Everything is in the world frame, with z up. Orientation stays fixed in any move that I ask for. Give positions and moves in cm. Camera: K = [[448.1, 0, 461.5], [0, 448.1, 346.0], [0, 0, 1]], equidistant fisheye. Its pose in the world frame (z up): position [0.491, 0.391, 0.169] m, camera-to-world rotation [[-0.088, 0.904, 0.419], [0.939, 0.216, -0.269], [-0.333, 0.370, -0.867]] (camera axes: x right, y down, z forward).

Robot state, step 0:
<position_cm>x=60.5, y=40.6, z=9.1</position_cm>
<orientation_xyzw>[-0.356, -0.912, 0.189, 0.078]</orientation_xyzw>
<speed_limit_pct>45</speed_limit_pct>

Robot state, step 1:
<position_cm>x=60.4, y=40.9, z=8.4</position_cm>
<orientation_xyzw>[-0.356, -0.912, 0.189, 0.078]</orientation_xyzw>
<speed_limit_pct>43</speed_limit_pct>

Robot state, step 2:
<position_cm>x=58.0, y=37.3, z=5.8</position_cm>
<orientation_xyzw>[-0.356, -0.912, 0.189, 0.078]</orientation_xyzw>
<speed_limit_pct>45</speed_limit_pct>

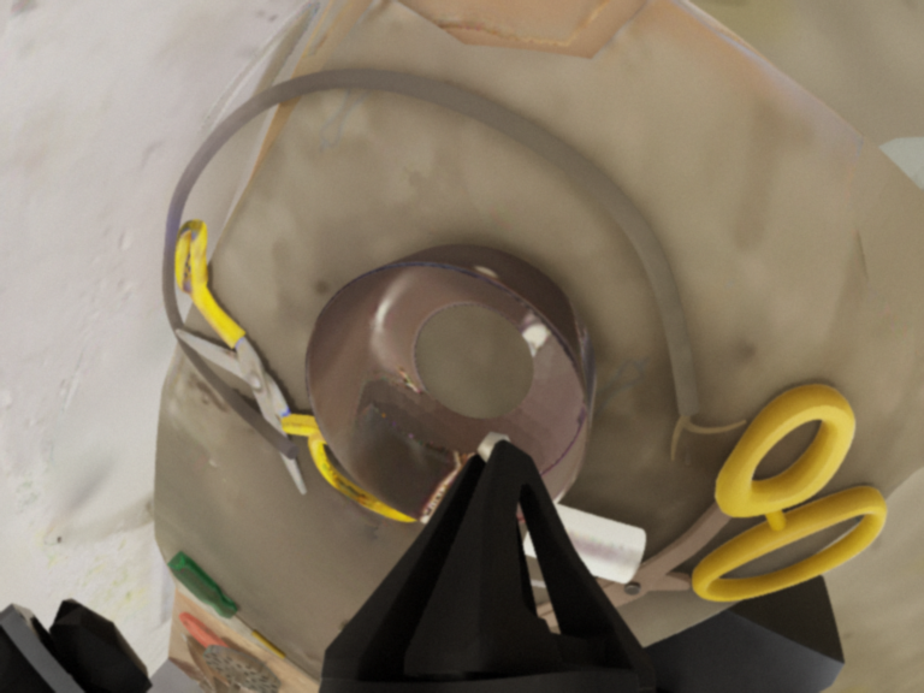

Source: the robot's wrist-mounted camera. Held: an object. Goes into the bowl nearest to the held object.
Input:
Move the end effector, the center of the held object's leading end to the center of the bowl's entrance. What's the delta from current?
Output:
x=-0.1, y=-2.4, z=-0.3

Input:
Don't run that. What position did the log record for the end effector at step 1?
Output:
x=60.4, y=40.9, z=8.4

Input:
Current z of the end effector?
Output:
5.8 cm

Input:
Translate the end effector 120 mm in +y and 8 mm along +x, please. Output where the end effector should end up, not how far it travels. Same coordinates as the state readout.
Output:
x=58.8, y=49.3, z=5.8

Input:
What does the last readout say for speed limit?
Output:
45%
